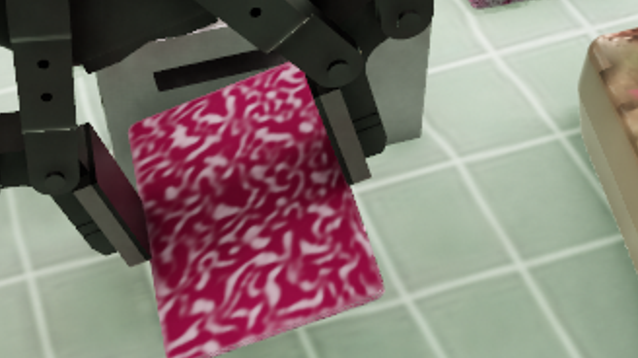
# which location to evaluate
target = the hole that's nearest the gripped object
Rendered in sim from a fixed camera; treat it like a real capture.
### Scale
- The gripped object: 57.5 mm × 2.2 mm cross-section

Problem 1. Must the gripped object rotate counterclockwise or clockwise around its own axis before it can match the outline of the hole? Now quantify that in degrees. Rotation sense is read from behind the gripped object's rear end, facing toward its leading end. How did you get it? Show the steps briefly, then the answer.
Across its leading end, its midline runs from (131, 124) to (303, 56)
Matched to the hole, that would run from (125, 107) to (307, 74)
So it's rolled about 15° counterclockwise
Final answer: 15° clockwise
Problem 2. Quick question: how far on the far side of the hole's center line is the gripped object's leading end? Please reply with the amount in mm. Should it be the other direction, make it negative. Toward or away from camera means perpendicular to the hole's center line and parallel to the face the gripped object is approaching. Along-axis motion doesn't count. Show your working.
Leading end at (216, 90), hole at (254, 60)
Gap along the axis ≈ 12.5 mm
Pushed straight in, it lands at (206, 64)
Its miss has a component of 13.9 px towards the camera
Scale that way ≈ 2.49 px/mm
Offset = 13.9 / 2.49 = 5.6 mm
Final answer: -5.6
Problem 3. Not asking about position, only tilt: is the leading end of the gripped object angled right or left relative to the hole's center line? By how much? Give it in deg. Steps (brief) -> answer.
Leading end at (216, 90)
50 mm back along its center line: (248, 216)
If it were straight, that would be at (260, 209)
The difference has a component of 13.5 px left
At about 3.74 px/mm, that's 13.5 / 3.74 = 3.6 mm
Its rear end leans asin(3.6 / 50) = 4° that way, so its leading end points right
Final answer: 4° right
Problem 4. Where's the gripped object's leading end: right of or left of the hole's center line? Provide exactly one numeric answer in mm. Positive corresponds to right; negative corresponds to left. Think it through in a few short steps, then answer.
Leading end at (216, 90), hole at (254, 60)
Gap along the axis ≈ 12.5 mm
Pushed straight in, it lands at (206, 64)
Its miss has a component of 46.0 px left
Scale that way ≈ 3.26 px/mm
Offset = 46.0 / 3.26 = 14.1 mm
Final answer: -14.1
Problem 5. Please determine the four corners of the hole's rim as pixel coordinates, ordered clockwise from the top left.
(153, 72), (352, 28), (352, 49), (156, 92)
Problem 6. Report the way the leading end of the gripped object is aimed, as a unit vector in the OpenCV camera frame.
[-0.17, -0.77, 0.62]
